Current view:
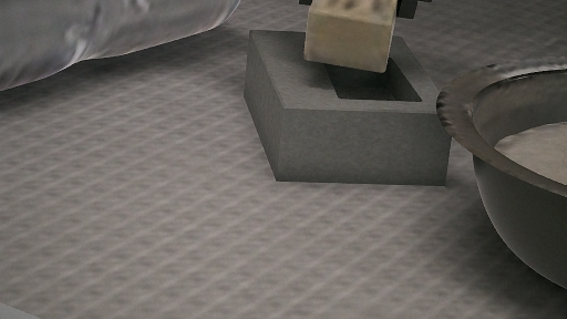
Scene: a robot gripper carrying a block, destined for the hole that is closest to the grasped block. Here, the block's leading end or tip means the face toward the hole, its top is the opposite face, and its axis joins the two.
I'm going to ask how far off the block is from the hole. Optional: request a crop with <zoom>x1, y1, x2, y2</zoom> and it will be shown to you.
<zoom>230, 0, 480, 250</zoom>
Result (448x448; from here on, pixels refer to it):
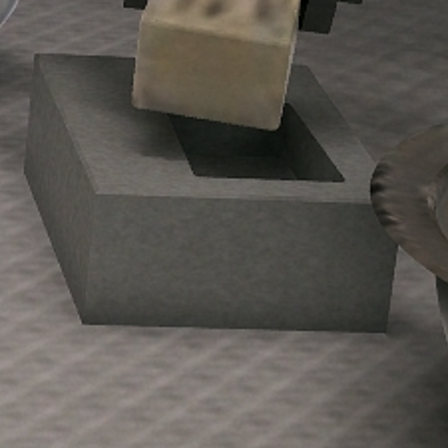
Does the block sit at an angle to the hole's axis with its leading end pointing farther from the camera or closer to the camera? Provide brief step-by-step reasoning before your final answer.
If it were straight, the block would be seen about 73° from end-on
It's seen about 60° from end-on
Its top leans 73 - 60 = 13° closer to the camera, so its leading end points farther from the camera
Answer: Farther
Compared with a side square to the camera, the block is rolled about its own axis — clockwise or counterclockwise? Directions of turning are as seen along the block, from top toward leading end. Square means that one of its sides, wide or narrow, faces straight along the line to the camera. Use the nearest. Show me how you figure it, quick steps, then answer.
Across its leading end, its midline runs from (149, 48) to (292, 72)
Square to the camera, that would run from (148, 51) to (292, 69)
So it's rolled about 4° clockwise
Answer: Clockwise
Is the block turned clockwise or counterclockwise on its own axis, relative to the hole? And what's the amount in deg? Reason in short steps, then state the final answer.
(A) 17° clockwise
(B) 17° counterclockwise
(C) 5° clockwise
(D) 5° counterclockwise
Across its leading end, its midline runs from (149, 48) to (292, 72)
Matched to the hole, that would run from (149, 59) to (291, 61)
So it's rolled about 17° clockwise
Answer: A
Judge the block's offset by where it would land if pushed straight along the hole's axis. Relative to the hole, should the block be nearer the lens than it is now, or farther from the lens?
Nearer
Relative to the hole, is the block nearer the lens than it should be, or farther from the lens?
Farther
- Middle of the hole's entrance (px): (246, 138)
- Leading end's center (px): (220, 60)
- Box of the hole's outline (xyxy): [152, 96, 347, 182]
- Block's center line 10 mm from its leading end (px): (227, 11)
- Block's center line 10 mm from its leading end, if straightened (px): (226, 6)
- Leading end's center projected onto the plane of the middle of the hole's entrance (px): (213, 127)
